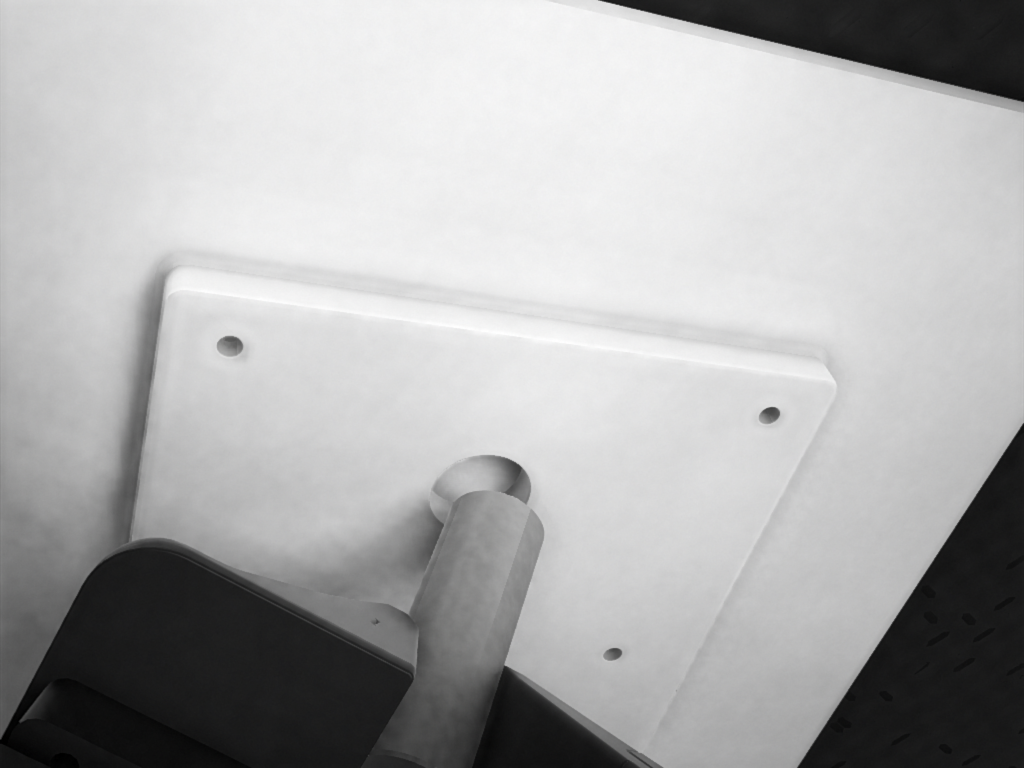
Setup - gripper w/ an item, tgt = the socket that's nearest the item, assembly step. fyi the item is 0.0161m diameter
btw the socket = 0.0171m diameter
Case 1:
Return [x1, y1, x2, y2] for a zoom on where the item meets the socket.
[260, 318, 710, 768]
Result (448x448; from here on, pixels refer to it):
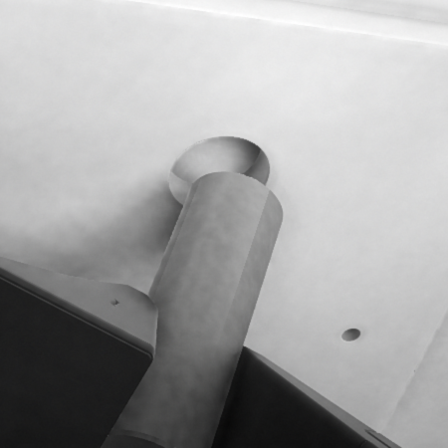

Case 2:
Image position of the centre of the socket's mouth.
[219, 176]

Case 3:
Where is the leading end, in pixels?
[236, 204]

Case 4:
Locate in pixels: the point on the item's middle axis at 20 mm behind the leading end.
[202, 298]

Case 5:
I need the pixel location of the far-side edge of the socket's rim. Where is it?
[228, 211]

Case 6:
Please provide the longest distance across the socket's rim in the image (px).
101 px

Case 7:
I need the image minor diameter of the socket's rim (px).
74 px

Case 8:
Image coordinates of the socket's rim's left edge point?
[170, 188]

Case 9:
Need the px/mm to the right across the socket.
5.9

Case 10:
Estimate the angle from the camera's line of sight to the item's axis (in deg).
50°

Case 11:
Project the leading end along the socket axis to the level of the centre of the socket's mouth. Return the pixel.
[229, 174]

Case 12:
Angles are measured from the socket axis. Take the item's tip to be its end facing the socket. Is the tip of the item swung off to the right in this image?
Yes.

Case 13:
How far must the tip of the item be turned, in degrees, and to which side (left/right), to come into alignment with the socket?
25 degrees, left

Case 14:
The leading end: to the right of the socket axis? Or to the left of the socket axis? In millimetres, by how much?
Right, 1.6 mm

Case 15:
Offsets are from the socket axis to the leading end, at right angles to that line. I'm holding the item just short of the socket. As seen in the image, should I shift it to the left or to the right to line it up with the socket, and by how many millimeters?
To the left, 1.6 mm
